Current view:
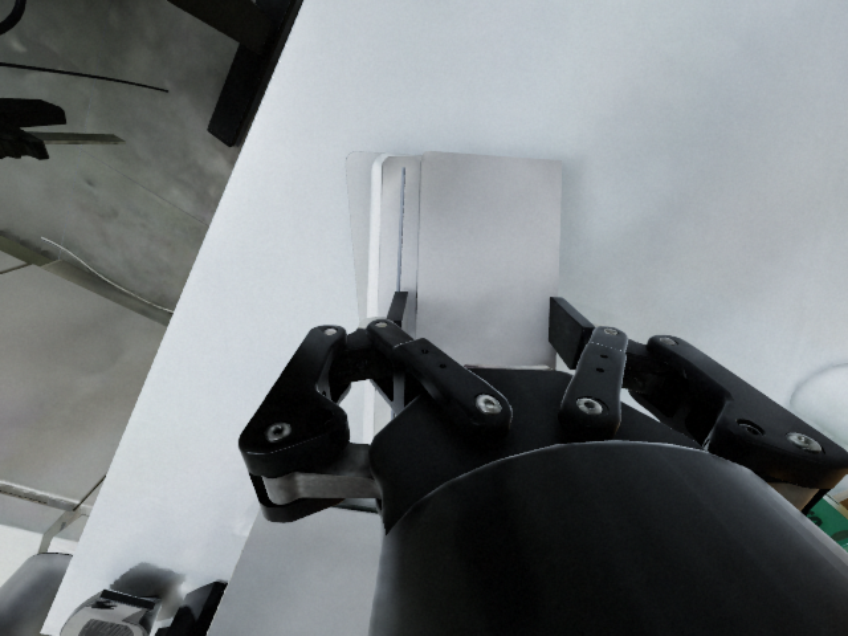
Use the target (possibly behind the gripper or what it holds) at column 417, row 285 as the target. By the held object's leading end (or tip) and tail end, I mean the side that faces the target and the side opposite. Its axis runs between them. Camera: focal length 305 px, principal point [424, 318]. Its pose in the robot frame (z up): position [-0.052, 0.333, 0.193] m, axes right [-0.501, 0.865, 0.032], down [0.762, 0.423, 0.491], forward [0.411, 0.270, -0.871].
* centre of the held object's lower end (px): [453, 314]
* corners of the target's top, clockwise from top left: [343, 151], [493, 155], [466, 375], [363, 375]
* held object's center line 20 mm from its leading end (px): [458, 314]
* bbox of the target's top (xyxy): [343, 151, 493, 375]
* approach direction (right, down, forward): [-0.03, -0.49, 0.87]
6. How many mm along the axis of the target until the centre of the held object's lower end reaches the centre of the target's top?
Can't tell exactly at this size: probably 53 to 77 mm. A closer look would settle it.
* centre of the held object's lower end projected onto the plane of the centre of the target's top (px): [444, 278]
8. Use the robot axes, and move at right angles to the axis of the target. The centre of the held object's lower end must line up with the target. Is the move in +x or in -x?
+x
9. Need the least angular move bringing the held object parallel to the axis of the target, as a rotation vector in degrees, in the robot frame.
[-15, 25, 0]
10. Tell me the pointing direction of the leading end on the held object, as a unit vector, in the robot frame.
[0.42, 0.25, -0.87]
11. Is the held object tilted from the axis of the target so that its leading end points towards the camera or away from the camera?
away
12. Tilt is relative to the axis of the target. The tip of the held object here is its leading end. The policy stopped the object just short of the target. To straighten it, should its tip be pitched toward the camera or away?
Its tip should be pitched toward the camera.
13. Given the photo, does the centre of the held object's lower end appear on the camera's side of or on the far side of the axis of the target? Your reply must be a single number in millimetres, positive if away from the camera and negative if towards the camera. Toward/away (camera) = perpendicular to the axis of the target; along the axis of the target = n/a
-2.5
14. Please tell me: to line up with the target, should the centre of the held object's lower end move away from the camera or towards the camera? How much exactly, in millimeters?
away, 2.5 mm
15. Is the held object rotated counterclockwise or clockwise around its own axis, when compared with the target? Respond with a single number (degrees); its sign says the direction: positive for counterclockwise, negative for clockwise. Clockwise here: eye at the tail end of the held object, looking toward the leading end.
-1
